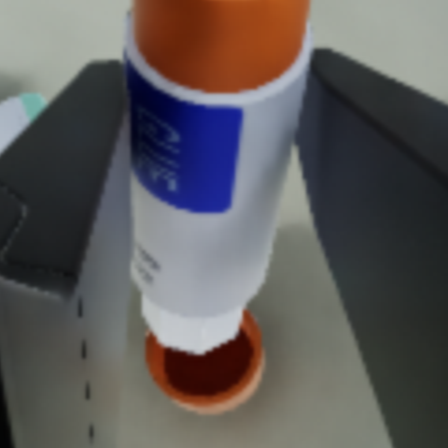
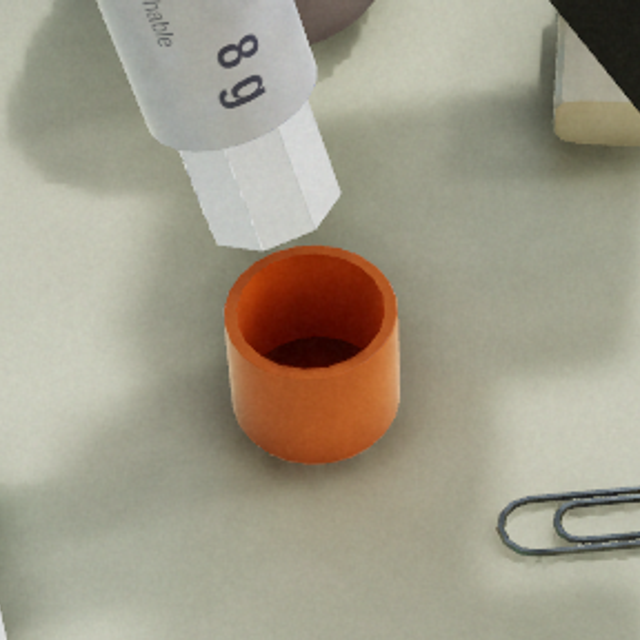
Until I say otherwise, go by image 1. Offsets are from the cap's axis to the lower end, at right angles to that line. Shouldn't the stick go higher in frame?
No

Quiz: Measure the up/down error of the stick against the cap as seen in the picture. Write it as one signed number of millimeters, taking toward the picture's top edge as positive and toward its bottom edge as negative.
+3.8 mm

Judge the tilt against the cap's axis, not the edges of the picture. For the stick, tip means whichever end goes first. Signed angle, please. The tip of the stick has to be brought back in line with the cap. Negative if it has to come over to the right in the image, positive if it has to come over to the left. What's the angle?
-8°

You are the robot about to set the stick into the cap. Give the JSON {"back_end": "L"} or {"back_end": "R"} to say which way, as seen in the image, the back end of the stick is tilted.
{"back_end": "R"}

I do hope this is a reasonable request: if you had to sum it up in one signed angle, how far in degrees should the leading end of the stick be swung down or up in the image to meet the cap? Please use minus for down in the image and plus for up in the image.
+15°
